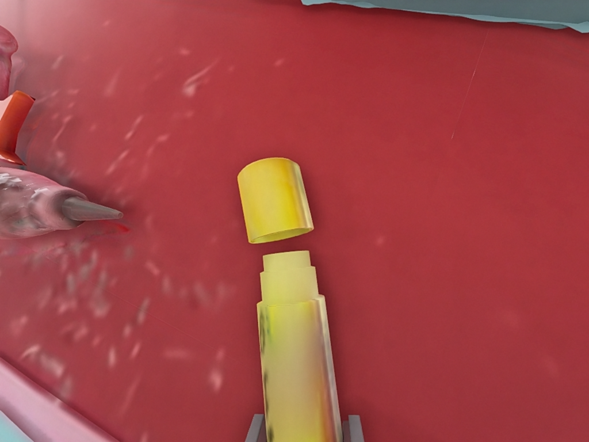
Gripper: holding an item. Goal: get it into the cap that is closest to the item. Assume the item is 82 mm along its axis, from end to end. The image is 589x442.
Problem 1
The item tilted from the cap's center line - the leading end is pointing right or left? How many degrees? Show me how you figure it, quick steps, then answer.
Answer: Leading end at [286, 253]
50 mm back along its center line: [301, 405]
If it were straight, that would be at [317, 402]
The difference has a component of 15.7 px left
At about 3.04 px/mm, that's 15.7 / 3.04 = 5.2 mm
Its tail end leans asin(5.2 / 50) = 6° that way, so its leading end points right
Answer: right, 6 degrees
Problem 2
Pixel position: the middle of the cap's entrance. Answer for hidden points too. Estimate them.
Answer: [281, 235]
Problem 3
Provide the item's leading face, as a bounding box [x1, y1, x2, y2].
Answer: [262, 250, 308, 256]
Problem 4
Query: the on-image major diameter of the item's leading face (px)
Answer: 46 px
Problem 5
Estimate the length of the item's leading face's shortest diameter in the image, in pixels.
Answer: 2 px
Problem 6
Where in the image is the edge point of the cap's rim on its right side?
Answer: [309, 229]
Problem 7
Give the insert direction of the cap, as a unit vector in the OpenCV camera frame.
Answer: [-0.21, -0.96, 0.18]
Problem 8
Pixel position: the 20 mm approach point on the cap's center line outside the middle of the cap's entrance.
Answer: [293, 291]
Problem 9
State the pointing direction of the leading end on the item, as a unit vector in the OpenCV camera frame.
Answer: [-0.11, -0.98, 0.19]
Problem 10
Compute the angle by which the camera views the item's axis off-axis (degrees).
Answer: 87 degrees
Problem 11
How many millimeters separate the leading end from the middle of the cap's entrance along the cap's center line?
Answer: 6.6 mm
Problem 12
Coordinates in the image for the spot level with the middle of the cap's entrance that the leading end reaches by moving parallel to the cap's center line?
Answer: [282, 236]
